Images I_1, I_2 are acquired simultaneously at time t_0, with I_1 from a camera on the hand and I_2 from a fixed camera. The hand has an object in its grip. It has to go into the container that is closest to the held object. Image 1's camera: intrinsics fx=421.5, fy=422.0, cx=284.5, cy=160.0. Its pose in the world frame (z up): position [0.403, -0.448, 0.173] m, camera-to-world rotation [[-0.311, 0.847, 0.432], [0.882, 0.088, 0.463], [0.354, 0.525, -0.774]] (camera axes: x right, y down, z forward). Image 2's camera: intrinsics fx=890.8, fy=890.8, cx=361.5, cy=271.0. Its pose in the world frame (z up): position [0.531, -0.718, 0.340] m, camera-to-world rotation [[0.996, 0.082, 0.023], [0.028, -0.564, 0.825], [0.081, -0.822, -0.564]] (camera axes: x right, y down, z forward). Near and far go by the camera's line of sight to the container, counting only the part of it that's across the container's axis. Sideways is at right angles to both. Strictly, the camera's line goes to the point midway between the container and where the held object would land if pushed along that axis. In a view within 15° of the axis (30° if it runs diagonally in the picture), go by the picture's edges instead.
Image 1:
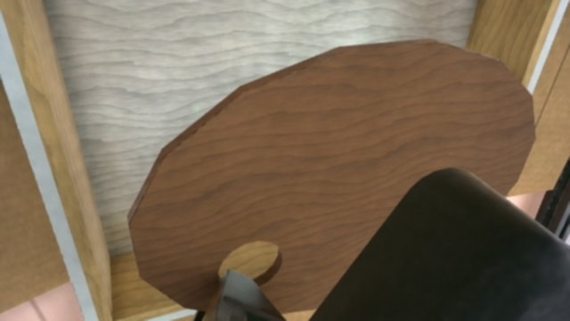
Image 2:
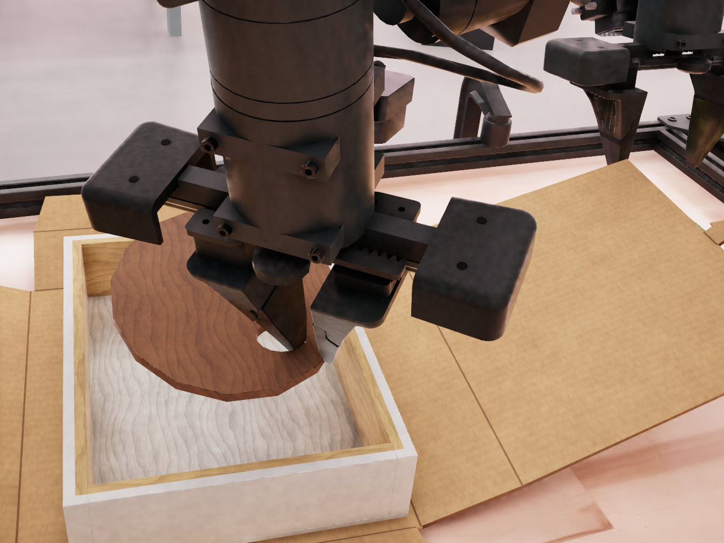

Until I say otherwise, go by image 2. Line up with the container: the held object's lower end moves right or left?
left
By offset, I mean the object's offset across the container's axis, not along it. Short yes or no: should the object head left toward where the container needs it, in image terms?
Yes
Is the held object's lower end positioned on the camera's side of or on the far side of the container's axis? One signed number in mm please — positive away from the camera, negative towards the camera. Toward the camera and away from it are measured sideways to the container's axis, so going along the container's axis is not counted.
+3.6
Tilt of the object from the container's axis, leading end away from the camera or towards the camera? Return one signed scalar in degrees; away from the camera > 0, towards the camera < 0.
-1
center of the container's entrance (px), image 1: (329, 152)
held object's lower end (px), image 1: (359, 191)
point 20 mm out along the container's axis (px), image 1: (352, 179)
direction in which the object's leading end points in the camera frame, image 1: [-0.38, -0.52, 0.77]
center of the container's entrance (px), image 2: (217, 331)
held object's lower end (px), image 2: (226, 295)
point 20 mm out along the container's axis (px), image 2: (216, 300)
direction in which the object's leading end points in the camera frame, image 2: [-0.08, 0.83, 0.55]
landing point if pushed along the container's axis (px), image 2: (226, 326)
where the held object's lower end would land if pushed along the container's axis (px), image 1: (334, 162)
